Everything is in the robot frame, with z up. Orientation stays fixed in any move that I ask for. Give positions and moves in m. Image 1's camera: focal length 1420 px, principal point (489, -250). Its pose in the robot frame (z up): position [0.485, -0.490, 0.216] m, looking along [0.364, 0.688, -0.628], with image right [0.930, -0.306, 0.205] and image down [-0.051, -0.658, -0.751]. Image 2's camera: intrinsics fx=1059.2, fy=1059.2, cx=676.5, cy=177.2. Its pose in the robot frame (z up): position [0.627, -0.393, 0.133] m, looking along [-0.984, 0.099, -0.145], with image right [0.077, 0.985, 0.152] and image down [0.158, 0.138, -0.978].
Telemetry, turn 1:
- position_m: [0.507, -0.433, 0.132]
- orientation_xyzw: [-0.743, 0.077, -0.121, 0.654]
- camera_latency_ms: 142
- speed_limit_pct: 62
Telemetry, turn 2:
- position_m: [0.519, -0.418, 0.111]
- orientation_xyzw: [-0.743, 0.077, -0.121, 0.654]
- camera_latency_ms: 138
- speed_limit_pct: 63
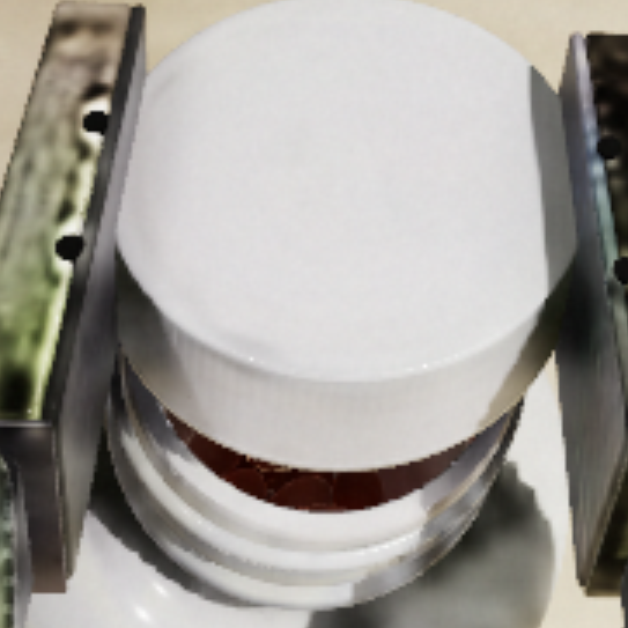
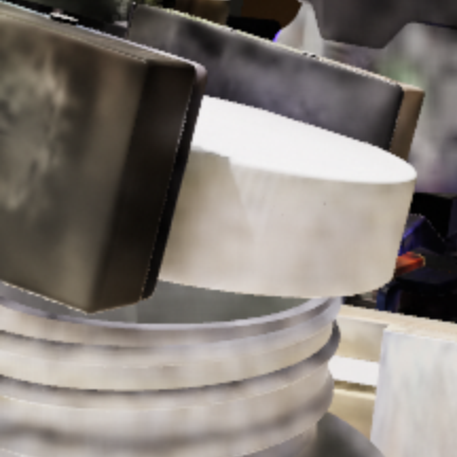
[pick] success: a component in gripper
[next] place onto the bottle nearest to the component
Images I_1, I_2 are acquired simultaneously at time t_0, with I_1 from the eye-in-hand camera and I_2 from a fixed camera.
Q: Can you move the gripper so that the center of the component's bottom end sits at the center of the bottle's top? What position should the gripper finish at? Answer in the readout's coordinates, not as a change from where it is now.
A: [0.518, -0.421, 0.105]
